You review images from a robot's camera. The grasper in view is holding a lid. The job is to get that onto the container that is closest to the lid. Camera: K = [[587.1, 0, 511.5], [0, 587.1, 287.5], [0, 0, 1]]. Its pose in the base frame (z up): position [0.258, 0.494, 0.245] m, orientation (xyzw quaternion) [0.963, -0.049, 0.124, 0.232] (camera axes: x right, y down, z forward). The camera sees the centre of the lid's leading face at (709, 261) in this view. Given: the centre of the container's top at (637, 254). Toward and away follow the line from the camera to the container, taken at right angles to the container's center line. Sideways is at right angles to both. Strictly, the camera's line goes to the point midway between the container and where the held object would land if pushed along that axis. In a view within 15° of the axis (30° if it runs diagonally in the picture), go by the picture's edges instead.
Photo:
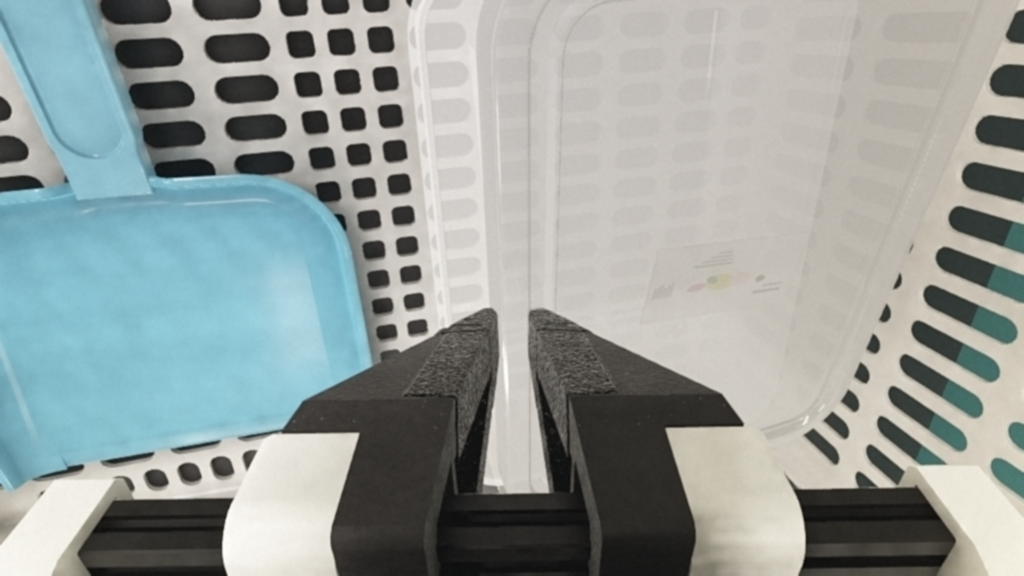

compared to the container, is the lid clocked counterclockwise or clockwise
counterclockwise
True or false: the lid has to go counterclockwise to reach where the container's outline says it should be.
False.
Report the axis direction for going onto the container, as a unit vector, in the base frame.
[0.00, 0.00, -1.00]
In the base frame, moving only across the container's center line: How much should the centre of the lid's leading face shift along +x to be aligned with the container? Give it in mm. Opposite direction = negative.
-16
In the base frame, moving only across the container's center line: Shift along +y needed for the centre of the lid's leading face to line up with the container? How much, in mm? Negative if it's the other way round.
-3
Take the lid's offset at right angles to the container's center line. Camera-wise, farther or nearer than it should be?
Farther
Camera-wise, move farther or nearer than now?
Nearer
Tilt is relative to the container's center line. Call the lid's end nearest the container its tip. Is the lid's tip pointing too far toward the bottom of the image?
No
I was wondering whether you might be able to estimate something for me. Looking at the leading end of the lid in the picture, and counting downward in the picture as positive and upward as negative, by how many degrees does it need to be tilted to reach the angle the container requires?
+4°
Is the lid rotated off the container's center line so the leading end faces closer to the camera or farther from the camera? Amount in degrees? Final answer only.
closer, 8 degrees
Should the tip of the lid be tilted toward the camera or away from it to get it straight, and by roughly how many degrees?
Away from the camera, 8°
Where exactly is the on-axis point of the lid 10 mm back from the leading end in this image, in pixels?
(727, 277)
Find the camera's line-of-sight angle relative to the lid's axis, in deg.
49 degrees
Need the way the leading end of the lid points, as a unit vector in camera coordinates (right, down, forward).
[-0.32, -0.55, 0.77]
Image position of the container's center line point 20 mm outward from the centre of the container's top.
(664, 277)
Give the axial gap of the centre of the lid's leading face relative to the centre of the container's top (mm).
20 mm
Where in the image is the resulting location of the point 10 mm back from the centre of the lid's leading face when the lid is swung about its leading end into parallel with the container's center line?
(726, 273)
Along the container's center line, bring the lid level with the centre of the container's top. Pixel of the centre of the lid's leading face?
(679, 239)
